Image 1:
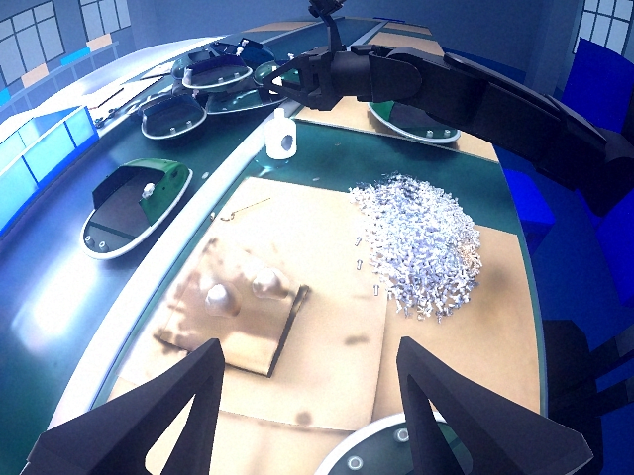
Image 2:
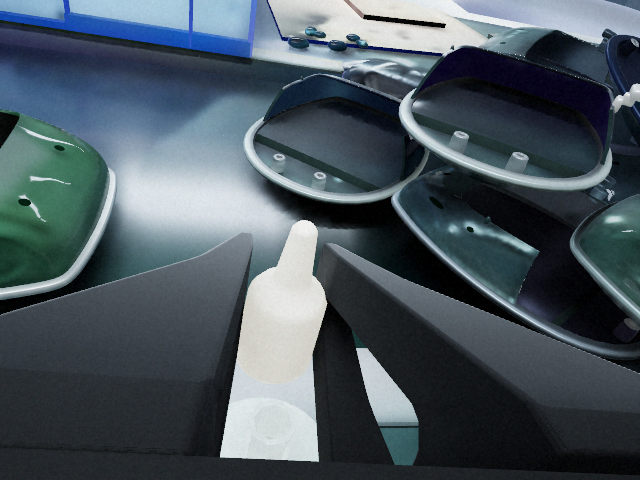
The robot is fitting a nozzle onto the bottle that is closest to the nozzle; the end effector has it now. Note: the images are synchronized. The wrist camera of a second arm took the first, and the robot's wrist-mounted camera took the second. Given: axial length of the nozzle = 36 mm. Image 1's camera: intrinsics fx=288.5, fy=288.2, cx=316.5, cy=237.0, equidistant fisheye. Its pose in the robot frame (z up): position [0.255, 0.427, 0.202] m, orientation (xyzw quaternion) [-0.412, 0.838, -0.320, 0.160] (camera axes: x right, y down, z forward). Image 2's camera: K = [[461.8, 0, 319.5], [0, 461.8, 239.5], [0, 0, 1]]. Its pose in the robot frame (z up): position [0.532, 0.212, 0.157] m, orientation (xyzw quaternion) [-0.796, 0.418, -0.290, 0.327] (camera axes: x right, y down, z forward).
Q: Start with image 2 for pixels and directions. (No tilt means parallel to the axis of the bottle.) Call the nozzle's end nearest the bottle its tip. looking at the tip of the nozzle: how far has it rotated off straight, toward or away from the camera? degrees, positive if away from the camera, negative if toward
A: -2°

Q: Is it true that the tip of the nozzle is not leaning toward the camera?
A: No

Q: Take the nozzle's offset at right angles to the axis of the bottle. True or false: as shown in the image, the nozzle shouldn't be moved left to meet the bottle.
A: True
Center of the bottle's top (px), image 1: (279, 109)
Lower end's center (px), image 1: (276, 91)
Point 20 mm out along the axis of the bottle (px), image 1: (278, 96)
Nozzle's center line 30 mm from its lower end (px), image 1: (274, 71)
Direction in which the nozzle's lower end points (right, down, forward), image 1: [0.03, 0.68, 0.73]
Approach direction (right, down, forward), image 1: [0.00, 0.67, 0.74]
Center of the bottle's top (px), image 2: (272, 421)
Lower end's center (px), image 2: (273, 351)
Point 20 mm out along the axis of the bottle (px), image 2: (282, 377)
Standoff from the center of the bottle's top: 29 mm
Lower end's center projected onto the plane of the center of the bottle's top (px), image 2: (259, 419)
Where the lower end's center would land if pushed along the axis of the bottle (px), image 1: (277, 110)
